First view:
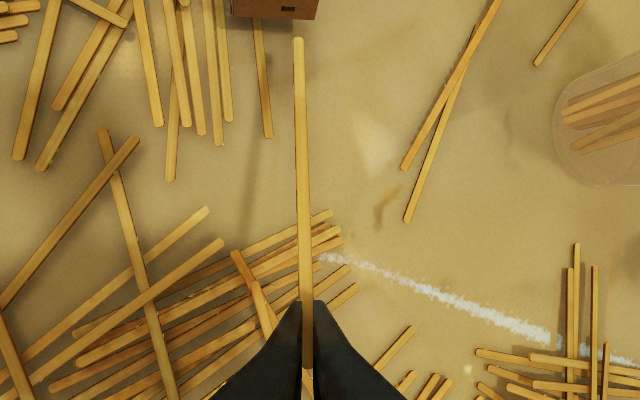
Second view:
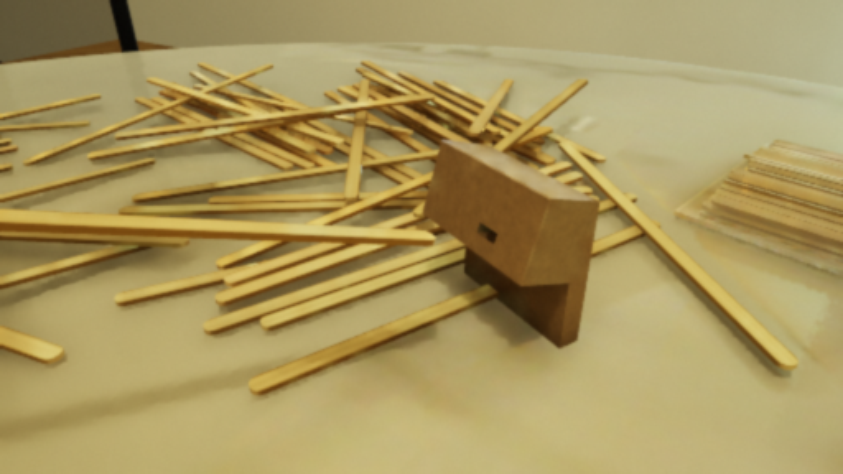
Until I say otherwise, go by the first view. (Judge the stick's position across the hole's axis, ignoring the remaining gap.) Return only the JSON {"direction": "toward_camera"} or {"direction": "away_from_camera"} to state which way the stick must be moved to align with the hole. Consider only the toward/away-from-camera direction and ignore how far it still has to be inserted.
{"direction": "toward_camera"}
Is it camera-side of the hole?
No.
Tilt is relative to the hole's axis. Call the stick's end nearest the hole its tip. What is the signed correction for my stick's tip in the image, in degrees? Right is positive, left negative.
-6°
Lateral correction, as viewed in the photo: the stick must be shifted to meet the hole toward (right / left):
Left
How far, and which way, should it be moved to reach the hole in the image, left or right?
2 mm left
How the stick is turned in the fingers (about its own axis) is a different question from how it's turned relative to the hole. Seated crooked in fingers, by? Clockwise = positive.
+10°
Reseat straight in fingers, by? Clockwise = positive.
-10°
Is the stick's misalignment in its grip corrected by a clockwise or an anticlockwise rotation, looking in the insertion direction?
Anticlockwise
